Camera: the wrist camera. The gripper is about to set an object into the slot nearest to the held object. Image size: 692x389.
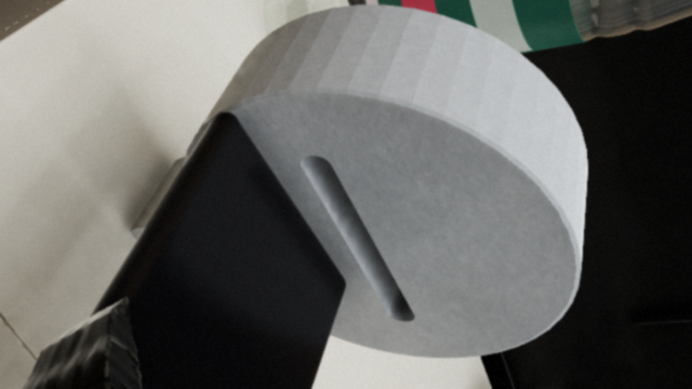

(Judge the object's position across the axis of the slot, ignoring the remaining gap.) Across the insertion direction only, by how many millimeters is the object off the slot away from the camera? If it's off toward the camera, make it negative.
-9.4 mm
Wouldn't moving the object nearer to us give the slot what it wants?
No
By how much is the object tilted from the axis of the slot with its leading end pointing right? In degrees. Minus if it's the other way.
-1
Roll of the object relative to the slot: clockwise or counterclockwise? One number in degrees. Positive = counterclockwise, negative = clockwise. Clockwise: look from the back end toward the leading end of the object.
2
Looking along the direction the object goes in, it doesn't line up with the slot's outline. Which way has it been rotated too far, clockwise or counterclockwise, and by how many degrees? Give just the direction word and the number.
counterclockwise 2
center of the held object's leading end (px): (288, 203)
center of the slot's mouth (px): (362, 247)
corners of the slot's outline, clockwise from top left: (296, 157), (325, 154), (418, 322), (392, 320)
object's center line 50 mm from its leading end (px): (222, 348)
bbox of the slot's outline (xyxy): [296, 154, 418, 322]
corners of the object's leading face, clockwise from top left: (216, 111), (235, 107), (348, 279), (332, 280)
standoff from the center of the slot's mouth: 2.2 mm
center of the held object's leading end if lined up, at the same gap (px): (360, 252)
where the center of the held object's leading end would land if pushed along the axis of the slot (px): (291, 197)
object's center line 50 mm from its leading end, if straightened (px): (220, 348)
